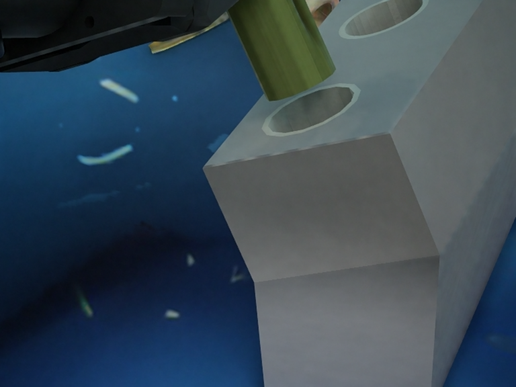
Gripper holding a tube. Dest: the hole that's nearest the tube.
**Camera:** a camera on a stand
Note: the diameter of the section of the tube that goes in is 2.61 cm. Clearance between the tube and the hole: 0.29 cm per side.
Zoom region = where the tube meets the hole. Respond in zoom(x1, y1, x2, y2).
zoom(220, 0, 440, 220)
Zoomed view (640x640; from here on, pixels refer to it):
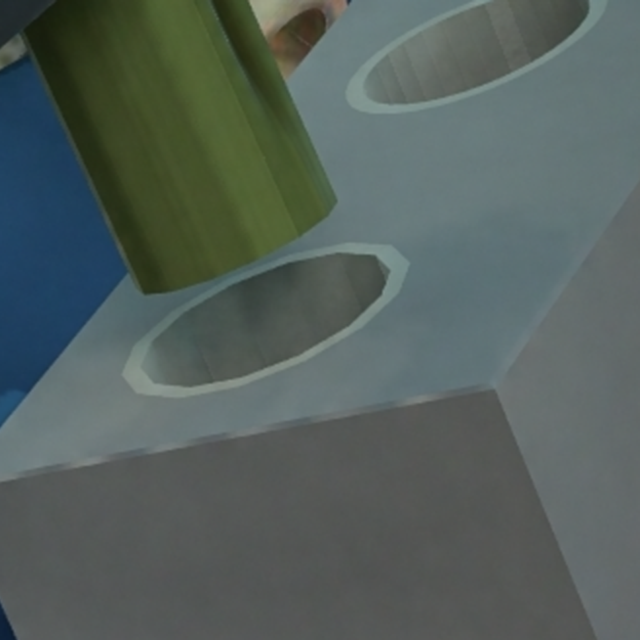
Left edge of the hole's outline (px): (141, 371)
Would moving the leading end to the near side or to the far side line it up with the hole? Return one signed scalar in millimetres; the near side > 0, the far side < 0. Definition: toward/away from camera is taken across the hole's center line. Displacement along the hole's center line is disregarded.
0.2
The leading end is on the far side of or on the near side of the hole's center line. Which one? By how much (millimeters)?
0.2 mm to the far side
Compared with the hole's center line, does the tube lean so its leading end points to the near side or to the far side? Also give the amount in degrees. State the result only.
8° to the near side
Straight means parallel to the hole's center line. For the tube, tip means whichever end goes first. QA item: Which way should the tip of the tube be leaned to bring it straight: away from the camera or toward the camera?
The tip should be leaned 8° away from the camera.
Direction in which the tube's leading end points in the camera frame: [0.41, 0.88, 0.24]
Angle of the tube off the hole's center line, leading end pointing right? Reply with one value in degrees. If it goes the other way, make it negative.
1
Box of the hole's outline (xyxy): [142, 252, 388, 387]
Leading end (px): (236, 245)
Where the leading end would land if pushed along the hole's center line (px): (267, 317)
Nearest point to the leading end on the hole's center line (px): (234, 246)
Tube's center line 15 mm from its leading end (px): (184, 130)
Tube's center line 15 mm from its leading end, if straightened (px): (189, 132)
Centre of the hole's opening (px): (265, 318)
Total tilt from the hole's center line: 8°
